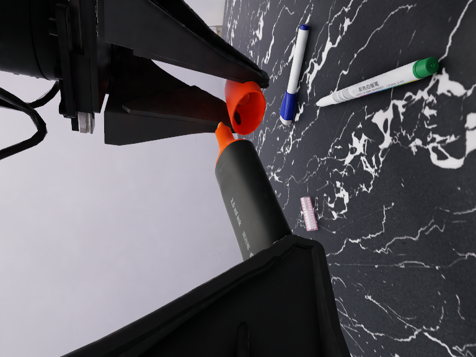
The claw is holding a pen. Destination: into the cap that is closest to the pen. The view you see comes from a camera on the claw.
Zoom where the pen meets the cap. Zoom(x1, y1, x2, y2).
zoom(160, 40, 300, 180)
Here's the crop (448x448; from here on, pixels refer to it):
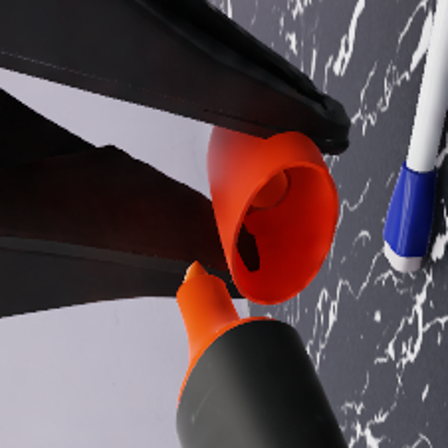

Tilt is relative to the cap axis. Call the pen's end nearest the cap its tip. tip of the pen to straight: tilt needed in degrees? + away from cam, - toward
+8°

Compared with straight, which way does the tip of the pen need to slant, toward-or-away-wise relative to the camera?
Away from the camera

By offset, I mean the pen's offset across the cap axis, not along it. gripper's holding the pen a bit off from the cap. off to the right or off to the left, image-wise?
to the left

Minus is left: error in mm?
-16 mm

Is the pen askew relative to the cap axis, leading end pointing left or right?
left

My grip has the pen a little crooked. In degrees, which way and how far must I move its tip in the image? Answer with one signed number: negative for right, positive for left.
-4°

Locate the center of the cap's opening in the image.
[284, 237]

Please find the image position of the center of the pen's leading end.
[190, 266]

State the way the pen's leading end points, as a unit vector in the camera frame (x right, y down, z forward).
[-0.28, -0.76, 0.58]

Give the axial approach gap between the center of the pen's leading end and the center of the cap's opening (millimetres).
3 mm

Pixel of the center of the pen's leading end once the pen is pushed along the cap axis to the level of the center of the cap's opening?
[188, 256]
